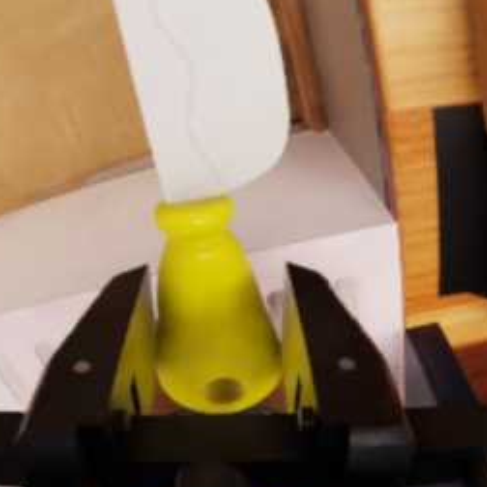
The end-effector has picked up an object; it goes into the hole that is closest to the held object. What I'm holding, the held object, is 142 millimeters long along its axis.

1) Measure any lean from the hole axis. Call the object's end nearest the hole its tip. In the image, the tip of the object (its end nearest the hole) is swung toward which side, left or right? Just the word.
right
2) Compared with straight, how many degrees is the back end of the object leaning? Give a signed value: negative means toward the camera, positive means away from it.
+2°
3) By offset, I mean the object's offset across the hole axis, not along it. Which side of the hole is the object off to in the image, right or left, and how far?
Right, 2.5 mm
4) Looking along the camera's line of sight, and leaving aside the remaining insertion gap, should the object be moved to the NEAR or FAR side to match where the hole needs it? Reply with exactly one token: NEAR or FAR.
NEAR
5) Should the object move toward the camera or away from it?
toward
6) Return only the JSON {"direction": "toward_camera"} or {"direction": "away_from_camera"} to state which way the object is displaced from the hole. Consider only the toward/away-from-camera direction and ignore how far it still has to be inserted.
{"direction": "away_from_camera"}
